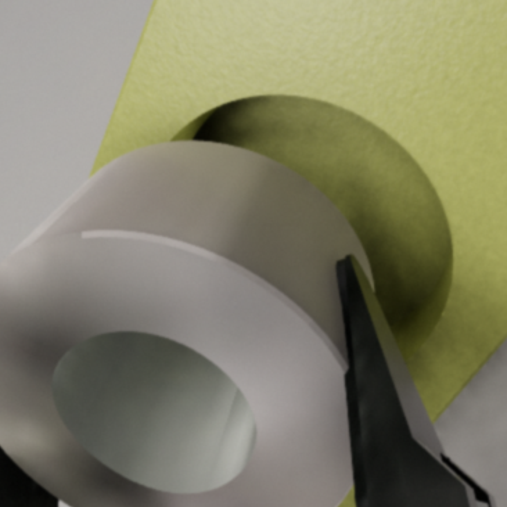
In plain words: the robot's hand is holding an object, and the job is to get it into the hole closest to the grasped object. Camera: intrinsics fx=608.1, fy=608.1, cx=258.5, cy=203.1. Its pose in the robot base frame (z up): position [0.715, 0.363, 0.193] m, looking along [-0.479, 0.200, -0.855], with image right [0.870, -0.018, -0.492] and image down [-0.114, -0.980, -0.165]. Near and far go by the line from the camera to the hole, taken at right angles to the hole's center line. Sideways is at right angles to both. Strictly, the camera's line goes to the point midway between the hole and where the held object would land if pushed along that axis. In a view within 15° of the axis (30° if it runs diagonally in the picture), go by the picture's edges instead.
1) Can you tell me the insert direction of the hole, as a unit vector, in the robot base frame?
[-0.14, 0.51, -0.85]
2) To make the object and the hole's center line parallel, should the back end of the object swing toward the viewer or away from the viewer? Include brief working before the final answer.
If it were straight, the object would be seen about 36° from end-on
It's seen about 39° from end-on
Its back end leans 39 - 36 = 3° away from the viewer, so its leading end points toward the viewer
Answer: Toward
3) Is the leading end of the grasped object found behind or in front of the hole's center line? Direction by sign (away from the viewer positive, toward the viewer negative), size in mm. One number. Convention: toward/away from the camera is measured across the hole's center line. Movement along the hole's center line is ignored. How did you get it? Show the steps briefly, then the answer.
Leading end at [210, 290], hole at [283, 255]
Gap along the axis ≈ 8.2 mm
Pushed straight in, it lands at [225, 271]
Its miss has a component of 47.0 px away from the viewer
Scale that way ≈ 4.23 px/mm
Offset = 47.0 / 4.23 = 11.1 mm
Answer: 11.1
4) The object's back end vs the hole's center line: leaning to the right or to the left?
Right
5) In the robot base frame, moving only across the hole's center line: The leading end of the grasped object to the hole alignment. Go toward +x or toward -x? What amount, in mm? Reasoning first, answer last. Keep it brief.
Move to the right ≈ 7.9 mm, along [0.67, -0.58, -0.46]
Move away from the viewer ≈ -11.1 mm, along [-0.73, -0.63, -0.26]
x: 7.9 × 0.67 + -11.1 × -0.73 = 13.4 mm
Answer: 13.4 mm +x
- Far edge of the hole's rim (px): [209, 358]
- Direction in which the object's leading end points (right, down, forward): [0.20, -0.45, 0.87]
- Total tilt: 8 degrees
